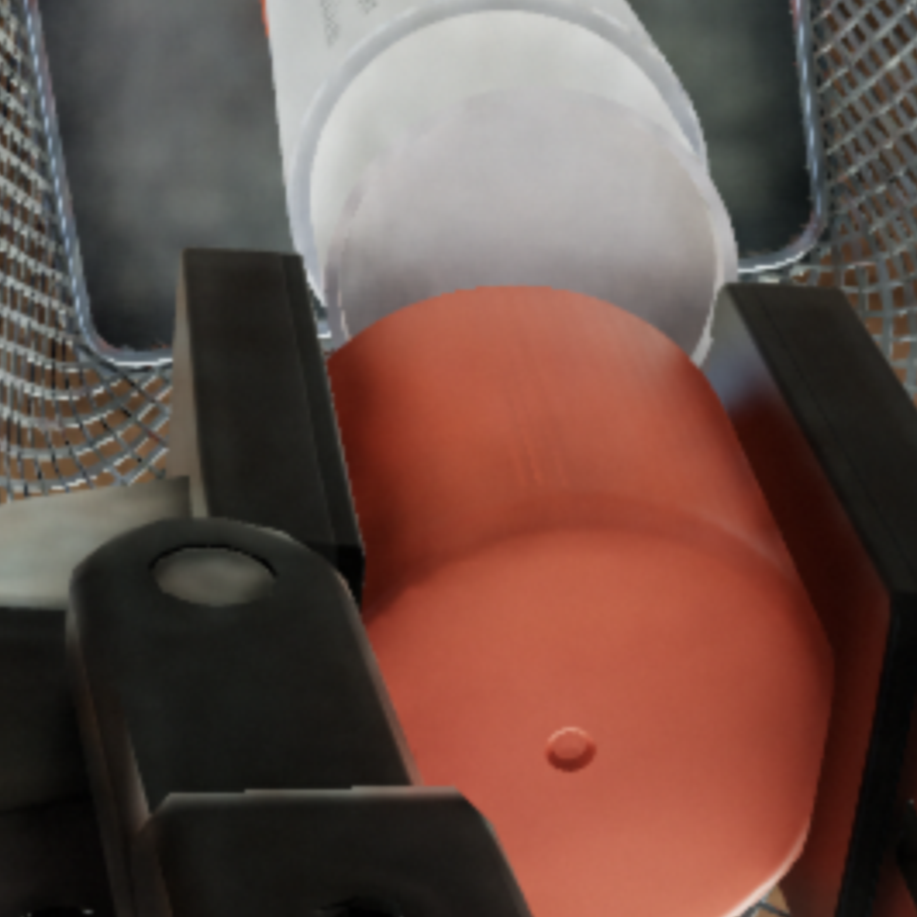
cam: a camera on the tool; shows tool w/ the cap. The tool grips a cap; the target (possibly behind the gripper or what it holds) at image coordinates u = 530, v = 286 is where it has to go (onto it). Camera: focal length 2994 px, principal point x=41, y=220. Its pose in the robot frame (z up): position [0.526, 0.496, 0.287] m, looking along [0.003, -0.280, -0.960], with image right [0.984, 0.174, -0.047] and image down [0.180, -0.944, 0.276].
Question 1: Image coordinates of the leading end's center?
x=500, y=504
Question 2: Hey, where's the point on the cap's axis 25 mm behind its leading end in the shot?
x=568, y=742
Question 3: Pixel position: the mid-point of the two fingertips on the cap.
x=490, y=428
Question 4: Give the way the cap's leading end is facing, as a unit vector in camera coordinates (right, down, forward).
[0.01, -0.37, 0.93]
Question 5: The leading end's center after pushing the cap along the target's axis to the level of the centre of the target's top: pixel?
x=492, y=477
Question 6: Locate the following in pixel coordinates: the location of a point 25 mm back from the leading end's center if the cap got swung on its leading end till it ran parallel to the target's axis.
x=552, y=696
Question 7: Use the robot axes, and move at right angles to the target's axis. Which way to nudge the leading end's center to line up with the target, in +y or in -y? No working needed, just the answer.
+y
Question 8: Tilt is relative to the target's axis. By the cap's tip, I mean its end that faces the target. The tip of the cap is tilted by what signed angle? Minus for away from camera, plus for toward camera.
+5.9°
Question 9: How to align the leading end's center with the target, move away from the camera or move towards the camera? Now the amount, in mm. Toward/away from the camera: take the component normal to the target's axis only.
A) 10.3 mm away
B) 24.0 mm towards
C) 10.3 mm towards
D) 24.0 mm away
C
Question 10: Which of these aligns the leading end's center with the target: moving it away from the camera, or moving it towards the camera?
towards
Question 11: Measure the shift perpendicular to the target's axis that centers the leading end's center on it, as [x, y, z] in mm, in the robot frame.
[-0.4, 11.5, 0.0]
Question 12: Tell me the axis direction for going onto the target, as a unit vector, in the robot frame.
[0.00, 0.00, -1.00]
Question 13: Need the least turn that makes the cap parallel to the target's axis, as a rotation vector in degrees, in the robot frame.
[-5, -3, 0]
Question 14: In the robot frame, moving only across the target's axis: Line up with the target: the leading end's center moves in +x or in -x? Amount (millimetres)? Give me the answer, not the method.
-x, 0.4 mm
